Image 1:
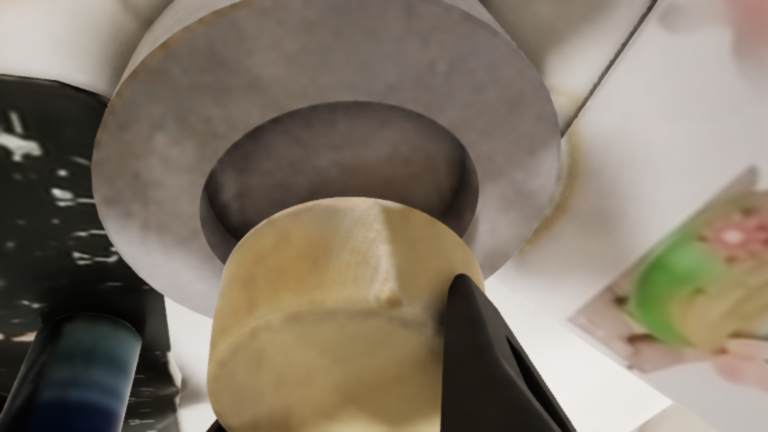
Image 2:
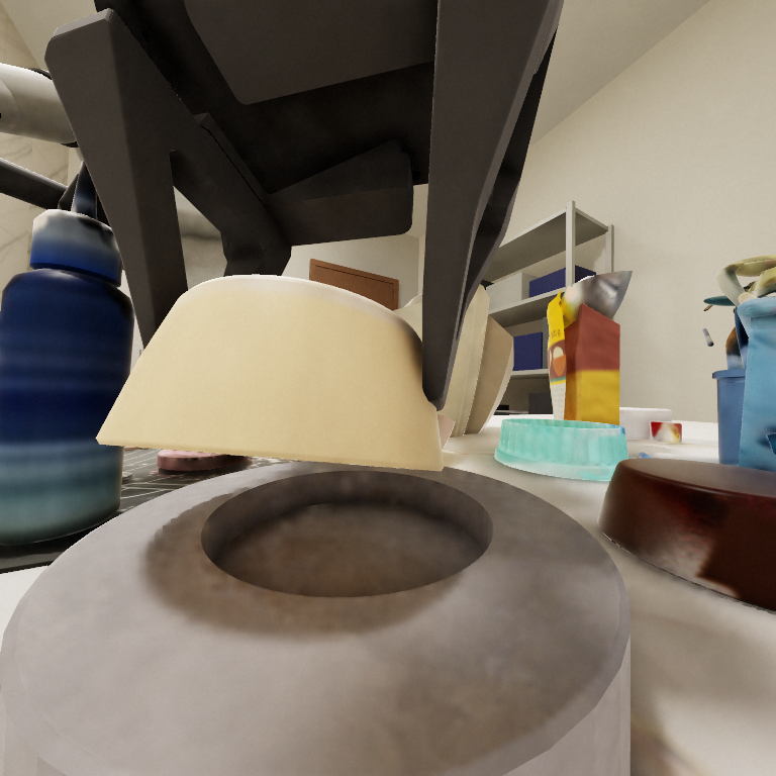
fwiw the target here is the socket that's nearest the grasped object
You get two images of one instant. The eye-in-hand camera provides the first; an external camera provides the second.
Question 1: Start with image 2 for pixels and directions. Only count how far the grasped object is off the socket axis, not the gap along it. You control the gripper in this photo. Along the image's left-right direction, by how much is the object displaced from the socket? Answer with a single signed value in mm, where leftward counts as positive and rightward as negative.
+14.4 mm

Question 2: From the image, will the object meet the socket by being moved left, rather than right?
No

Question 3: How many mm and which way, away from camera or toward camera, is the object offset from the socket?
7.9 mm toward the camera.

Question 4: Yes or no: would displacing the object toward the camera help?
No

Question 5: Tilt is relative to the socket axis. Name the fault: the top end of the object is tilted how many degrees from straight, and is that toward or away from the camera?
13.5 degrees away from the camera

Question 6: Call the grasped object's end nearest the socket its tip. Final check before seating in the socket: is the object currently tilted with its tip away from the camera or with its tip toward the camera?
It is tilted with its tip 13.5° toward the camera.

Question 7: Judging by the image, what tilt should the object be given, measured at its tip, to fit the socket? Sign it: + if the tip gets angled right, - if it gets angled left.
5.9°

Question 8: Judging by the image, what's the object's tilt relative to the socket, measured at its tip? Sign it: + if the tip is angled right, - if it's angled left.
-5.9°
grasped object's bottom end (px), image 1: [353, 305]
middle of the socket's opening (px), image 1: [345, 220]
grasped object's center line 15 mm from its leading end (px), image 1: [350, 352]
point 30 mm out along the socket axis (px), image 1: [361, 325]
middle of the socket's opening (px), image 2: [354, 505]
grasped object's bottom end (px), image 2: [294, 459]
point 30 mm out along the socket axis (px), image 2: [357, 390]
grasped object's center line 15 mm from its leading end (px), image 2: [305, 395]
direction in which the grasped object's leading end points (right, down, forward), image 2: [-0.08, 0.96, -0.27]
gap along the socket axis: 14.0 mm
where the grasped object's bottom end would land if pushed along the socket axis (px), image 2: [293, 522]
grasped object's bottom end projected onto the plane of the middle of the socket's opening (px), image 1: [347, 262]
